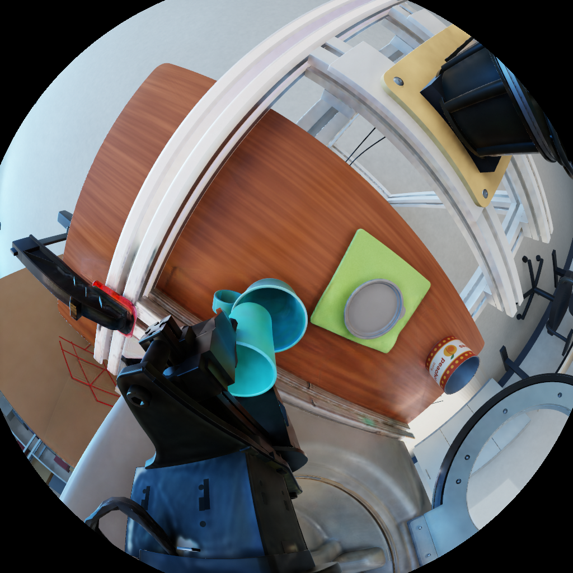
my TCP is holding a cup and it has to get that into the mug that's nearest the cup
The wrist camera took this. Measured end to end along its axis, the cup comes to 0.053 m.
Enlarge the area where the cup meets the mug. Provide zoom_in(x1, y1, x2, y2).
zoom_in(160, 240, 340, 420)
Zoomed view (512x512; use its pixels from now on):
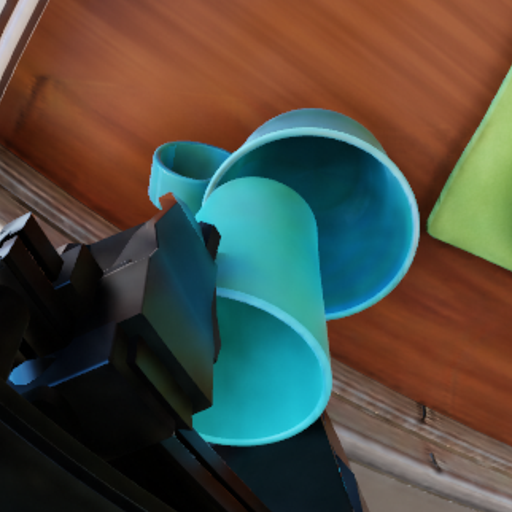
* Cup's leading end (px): [258, 227]
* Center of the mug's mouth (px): [309, 234]
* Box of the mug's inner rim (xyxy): [206, 136, 412, 316]
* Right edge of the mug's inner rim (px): [410, 248]
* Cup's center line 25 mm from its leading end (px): [242, 286]
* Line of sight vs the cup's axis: 33.0°
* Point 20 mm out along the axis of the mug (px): [306, 275]
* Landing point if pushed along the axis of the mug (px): [260, 220]
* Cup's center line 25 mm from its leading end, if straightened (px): [246, 281]

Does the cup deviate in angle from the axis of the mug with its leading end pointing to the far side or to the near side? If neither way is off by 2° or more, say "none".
Near side

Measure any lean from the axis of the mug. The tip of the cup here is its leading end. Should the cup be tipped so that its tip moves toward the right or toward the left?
Its tip should move toward the left.

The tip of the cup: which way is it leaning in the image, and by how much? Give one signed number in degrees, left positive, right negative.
-2.0°

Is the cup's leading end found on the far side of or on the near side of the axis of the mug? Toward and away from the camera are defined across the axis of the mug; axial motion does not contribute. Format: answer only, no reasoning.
Near side

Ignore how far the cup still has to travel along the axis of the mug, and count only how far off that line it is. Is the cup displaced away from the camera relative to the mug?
No
